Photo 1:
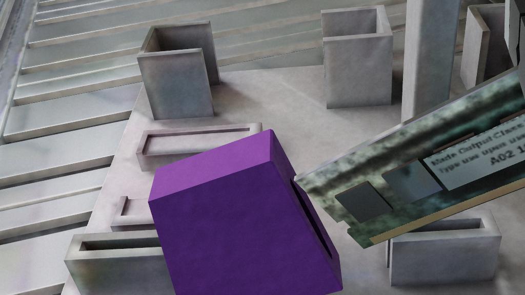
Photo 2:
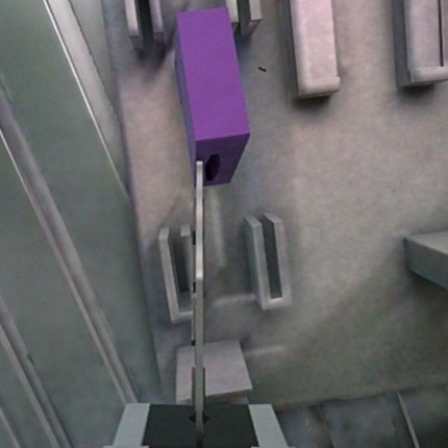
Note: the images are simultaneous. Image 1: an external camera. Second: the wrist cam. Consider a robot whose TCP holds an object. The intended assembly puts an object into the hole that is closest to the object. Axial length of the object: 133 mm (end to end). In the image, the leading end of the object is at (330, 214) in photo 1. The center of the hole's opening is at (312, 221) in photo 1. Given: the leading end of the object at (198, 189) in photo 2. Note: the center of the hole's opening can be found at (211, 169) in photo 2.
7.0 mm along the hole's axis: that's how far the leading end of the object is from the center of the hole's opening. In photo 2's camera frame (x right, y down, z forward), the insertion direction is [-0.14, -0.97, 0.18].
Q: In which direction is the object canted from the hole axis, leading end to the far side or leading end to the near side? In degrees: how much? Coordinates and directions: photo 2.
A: far side, 17°
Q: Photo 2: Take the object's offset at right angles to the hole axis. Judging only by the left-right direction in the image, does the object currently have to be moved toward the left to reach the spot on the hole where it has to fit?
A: No
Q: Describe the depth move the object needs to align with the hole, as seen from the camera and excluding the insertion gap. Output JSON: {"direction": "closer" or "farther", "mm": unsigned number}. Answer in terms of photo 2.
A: {"direction": "farther", "mm": 5.9}
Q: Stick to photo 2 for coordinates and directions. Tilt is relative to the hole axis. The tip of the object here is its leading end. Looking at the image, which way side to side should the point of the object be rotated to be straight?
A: Left
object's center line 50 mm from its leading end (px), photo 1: (512, 134)
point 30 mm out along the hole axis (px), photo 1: (416, 190)
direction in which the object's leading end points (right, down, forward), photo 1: [-0.75, 0.41, 0.52]
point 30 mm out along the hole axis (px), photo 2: (226, 264)
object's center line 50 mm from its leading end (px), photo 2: (198, 370)
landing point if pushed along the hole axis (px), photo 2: (195, 167)
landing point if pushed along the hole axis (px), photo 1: (306, 221)
